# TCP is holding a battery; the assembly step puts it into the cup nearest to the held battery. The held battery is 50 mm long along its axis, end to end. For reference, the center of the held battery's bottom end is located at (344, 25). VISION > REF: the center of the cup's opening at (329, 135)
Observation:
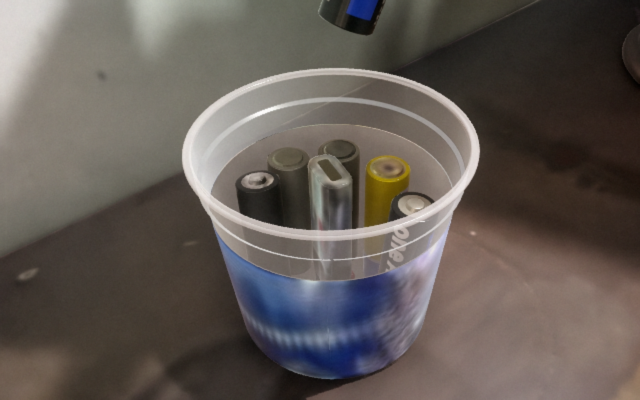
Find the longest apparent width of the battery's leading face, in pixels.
58
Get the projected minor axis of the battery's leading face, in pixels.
12
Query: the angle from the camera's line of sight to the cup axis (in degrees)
57
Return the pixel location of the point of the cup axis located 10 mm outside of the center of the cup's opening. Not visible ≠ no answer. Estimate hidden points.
(328, 103)
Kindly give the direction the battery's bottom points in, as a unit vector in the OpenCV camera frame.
[-0.34, 0.81, 0.48]
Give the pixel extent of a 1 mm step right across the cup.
3.6
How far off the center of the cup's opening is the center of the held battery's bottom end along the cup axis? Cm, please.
3.14 cm
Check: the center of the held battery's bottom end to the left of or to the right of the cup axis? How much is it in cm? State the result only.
0.43 cm right
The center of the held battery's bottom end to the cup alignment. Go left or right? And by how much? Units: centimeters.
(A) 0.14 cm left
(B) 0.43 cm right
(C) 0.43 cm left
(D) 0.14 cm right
C
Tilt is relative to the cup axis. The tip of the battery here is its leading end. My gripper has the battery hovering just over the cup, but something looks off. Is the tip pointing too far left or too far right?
Too far left.
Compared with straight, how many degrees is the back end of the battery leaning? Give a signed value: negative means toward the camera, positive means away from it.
+10°
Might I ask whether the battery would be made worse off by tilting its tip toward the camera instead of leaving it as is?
Yes
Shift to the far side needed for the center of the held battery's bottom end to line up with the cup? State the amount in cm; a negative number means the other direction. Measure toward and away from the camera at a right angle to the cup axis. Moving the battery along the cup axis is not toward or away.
-0.05
